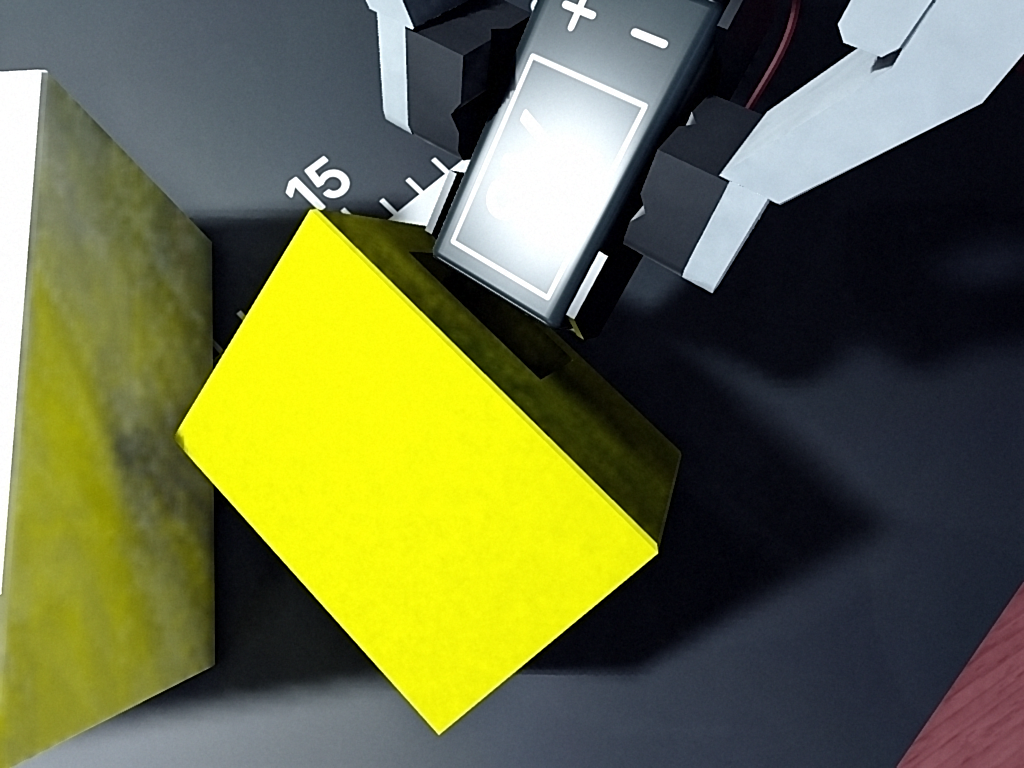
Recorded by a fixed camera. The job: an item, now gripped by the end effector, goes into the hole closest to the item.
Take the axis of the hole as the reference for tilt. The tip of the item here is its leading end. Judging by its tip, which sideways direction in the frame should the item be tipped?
Left
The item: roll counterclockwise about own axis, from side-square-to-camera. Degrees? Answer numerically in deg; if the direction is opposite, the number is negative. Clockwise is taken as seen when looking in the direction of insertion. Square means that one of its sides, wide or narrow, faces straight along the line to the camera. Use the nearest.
-22.3
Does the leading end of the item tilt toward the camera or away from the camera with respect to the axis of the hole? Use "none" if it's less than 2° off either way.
toward
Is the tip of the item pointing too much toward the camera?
Yes
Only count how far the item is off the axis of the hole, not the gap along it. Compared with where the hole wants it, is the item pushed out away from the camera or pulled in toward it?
Pulled in
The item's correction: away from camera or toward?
Away from the camera.
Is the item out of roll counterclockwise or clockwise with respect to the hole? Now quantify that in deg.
clockwise, 5.4°
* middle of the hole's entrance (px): [497, 310]
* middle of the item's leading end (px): [511, 298]
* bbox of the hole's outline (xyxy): [408, 251, 573, 379]
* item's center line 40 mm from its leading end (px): [628, 58]
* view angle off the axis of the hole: 73.1°
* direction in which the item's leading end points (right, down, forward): [-0.43, 0.84, 0.34]
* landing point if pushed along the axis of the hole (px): [496, 316]
